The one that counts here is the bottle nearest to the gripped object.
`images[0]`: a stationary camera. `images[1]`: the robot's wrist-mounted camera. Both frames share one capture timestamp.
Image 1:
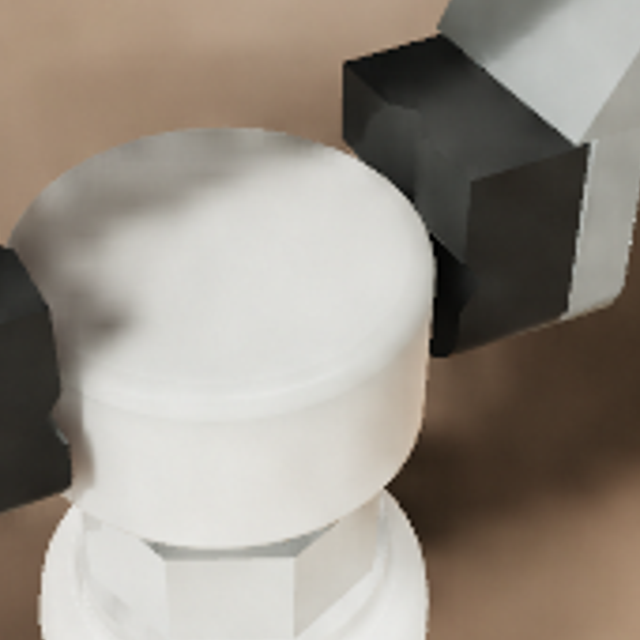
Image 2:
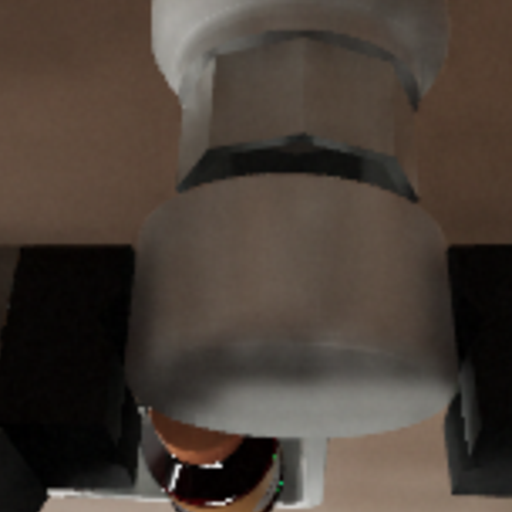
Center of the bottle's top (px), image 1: [229, 439]
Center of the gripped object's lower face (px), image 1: [223, 395]
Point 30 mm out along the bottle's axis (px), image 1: [221, 127]
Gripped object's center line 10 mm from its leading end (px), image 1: [219, 294]
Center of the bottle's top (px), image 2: [296, 194]
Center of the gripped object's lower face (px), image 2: [290, 248]
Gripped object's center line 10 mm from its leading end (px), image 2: [289, 349]
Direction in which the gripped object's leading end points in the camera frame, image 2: [0.05, -0.82, 0.57]
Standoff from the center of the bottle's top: 5.6 mm
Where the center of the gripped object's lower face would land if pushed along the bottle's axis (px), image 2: [291, 196]
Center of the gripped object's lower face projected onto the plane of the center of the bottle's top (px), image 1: [225, 444]
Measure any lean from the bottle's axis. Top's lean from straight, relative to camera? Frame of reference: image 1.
2° away from the camera.
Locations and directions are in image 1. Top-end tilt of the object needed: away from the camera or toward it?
The top end needs tilting 2° toward the camera.
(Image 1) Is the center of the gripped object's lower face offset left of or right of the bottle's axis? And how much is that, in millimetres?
Left, 0.4 mm
